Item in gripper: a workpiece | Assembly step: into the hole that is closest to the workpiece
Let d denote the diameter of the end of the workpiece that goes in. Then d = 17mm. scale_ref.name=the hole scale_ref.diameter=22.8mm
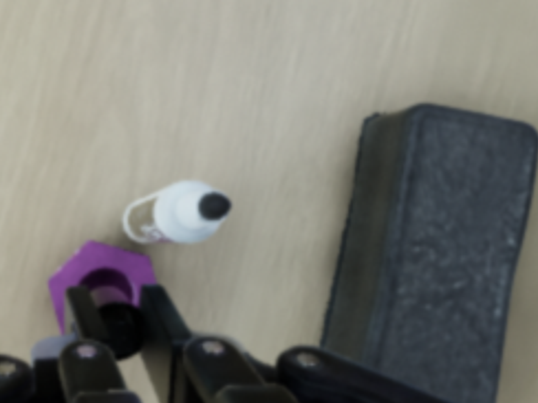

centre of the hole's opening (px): (106, 298)
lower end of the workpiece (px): (105, 307)
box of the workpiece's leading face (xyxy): [82, 285, 128, 329]
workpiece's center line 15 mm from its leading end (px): (112, 323)
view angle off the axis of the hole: 7 degrees
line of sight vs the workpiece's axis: 20 degrees
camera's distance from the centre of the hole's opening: 20.9 cm
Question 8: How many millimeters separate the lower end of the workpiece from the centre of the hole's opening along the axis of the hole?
Can't tell exactly from nearly end-on: probably 9 to 30 mm. A side view would settle it.
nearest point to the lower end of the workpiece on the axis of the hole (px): (109, 304)
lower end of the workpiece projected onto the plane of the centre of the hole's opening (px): (102, 301)
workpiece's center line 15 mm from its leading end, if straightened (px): (108, 313)
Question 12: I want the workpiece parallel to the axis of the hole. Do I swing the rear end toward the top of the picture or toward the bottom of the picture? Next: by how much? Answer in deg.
up, 11 degrees
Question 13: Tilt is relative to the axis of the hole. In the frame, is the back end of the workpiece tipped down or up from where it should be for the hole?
down
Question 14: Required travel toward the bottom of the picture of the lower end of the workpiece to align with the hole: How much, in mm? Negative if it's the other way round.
-1.0
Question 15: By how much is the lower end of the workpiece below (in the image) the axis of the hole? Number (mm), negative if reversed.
1.0
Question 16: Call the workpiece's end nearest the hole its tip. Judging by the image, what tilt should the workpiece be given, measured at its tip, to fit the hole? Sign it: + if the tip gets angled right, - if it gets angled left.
5°
